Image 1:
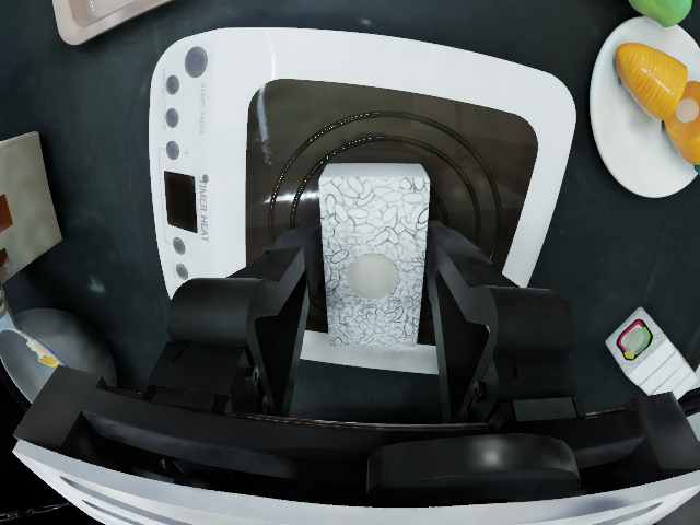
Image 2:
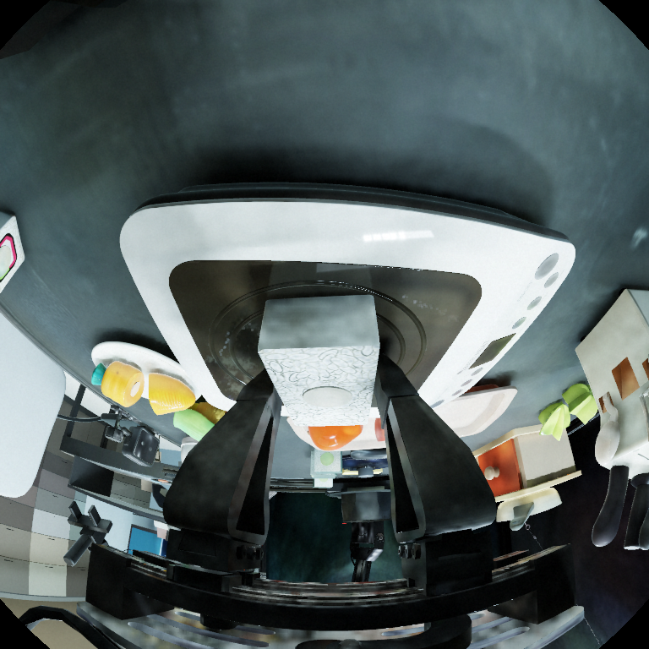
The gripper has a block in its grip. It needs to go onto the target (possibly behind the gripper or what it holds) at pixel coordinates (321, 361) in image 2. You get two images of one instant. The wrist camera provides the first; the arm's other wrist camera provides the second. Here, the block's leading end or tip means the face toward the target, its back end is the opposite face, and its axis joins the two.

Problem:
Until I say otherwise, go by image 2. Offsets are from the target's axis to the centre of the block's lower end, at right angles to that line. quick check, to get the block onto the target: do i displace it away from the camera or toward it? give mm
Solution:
away from the camera, 7.0 mm
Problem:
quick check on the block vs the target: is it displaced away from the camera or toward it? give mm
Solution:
toward the camera, 7.0 mm
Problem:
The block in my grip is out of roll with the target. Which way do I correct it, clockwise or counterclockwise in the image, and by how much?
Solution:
Clockwise, by 8°.
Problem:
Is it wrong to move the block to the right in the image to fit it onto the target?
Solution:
Yes
